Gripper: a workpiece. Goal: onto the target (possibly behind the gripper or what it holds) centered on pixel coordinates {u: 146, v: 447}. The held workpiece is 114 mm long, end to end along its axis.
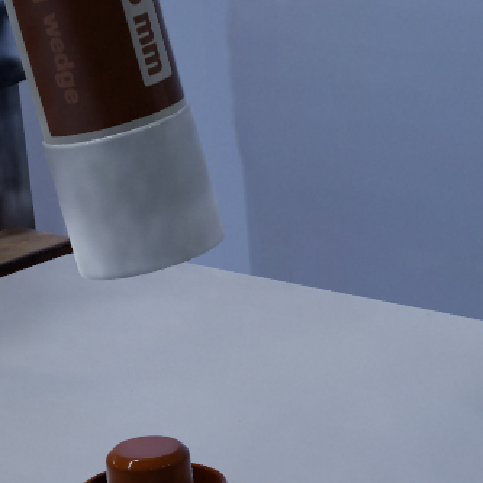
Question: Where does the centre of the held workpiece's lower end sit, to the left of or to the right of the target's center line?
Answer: right
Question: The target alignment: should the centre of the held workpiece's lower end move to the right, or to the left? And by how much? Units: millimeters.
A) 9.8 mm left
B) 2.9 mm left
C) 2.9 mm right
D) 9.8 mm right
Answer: B
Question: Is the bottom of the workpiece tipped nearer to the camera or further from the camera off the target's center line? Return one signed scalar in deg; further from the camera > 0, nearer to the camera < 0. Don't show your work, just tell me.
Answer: -2.8
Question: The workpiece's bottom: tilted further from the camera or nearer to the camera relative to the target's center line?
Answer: nearer
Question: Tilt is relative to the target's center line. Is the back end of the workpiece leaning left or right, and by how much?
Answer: Left, 10.0°
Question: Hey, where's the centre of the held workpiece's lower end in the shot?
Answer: (153, 255)
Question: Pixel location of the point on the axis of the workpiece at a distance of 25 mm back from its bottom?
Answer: (96, 51)
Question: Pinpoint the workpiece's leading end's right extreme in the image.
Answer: (226, 235)
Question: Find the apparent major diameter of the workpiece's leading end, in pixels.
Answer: 151 px
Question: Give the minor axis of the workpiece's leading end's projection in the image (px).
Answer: 34 px
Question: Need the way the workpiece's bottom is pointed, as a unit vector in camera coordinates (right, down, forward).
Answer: [0.26, 0.92, 0.31]
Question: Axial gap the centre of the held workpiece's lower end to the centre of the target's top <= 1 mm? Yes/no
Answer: no
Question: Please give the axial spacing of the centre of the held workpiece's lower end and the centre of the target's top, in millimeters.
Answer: 23.7 mm
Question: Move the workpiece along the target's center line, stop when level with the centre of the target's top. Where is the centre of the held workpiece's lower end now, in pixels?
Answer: (170, 441)
